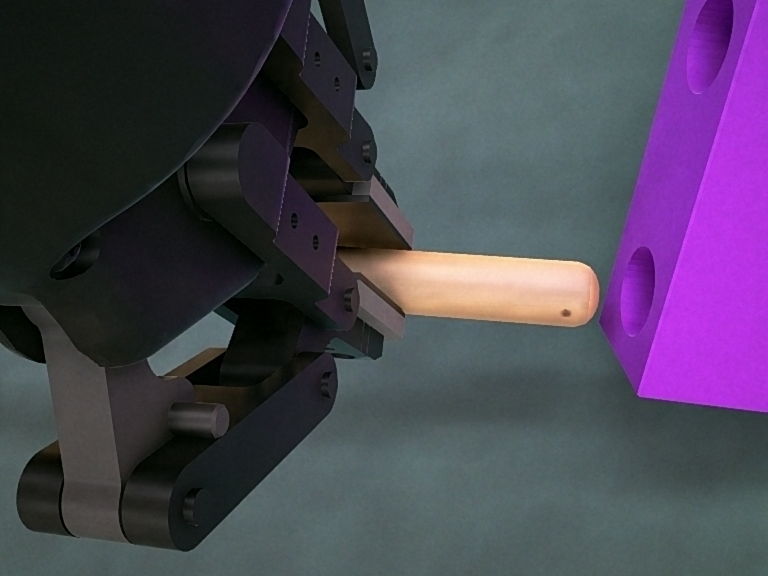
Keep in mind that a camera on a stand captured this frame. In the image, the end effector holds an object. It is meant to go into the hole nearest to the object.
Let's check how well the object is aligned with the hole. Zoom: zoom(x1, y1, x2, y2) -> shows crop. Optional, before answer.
zoom(330, 150, 660, 480)
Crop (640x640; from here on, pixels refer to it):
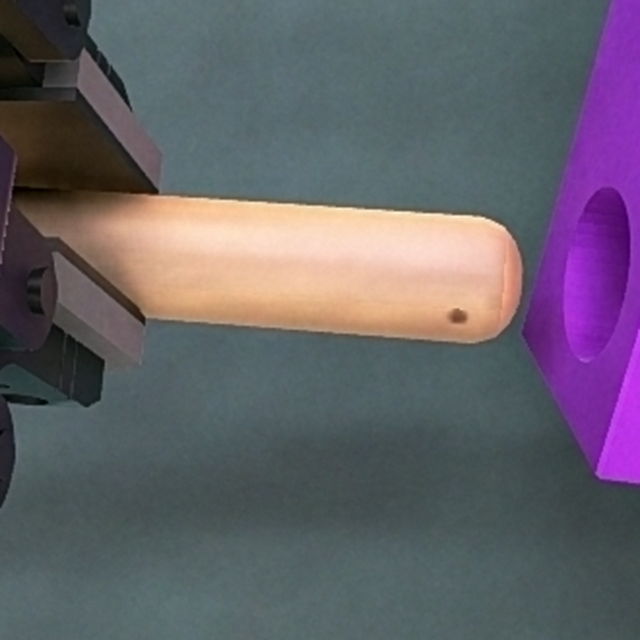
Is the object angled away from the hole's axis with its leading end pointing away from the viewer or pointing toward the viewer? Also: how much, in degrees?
12 degrees toward
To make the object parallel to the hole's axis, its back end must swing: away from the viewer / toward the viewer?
Toward
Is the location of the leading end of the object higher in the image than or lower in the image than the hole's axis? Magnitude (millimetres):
2.3 mm lower
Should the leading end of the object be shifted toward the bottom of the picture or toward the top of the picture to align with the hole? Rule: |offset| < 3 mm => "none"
none
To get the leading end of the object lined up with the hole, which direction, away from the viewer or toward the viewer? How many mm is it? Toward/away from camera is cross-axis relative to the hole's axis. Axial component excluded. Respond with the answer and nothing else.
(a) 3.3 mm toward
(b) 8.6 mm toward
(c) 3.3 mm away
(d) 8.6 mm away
b
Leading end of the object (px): (519, 283)
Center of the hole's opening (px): (595, 273)
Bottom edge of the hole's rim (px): (583, 361)
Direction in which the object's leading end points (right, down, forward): [0.99, 0.07, -0.14]
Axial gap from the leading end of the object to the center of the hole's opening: 6.0 mm
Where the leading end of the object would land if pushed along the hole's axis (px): (567, 289)
